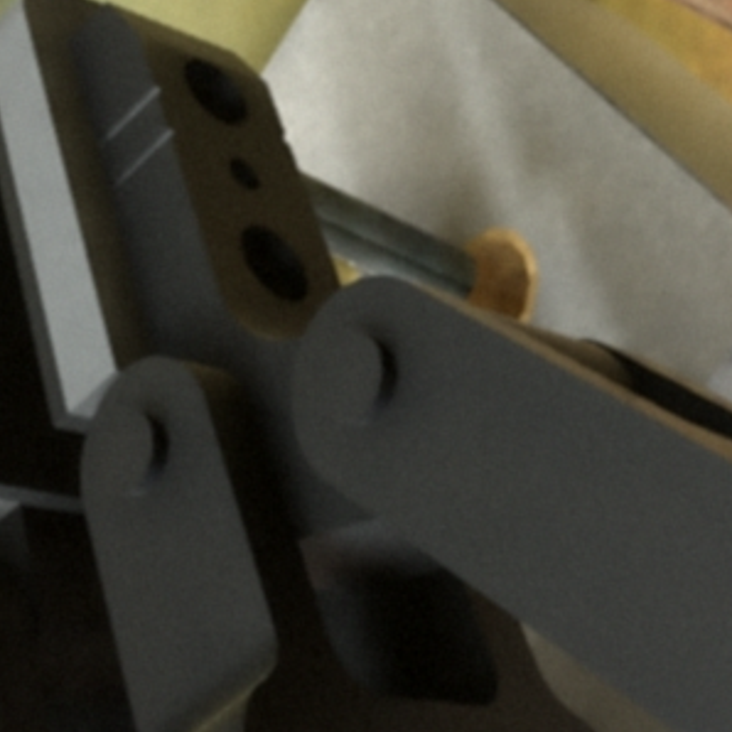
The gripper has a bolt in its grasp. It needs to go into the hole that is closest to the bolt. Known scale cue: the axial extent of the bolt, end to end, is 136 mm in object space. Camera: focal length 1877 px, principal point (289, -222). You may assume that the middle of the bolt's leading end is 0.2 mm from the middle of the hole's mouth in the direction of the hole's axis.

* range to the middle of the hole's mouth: 19.0 cm
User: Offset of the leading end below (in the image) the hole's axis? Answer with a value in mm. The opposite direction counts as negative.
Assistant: 0
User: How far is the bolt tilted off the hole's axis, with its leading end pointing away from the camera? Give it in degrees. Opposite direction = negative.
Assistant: 0
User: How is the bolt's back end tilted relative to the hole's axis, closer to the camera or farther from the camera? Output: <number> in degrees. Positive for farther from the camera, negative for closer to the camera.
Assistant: 0
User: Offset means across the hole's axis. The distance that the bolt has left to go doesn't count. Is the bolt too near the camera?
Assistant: No
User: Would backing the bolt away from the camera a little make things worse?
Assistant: Yes
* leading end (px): (456, 278)
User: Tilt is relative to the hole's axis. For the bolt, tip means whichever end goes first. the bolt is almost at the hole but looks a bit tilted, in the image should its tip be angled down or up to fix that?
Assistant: its tip should be angled up.
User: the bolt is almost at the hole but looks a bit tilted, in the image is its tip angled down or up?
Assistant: its tip is angled down.
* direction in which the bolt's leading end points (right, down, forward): [0.72, 0.45, 0.53]
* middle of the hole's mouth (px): (489, 291)
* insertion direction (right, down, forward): [0.74, 0.39, 0.54]
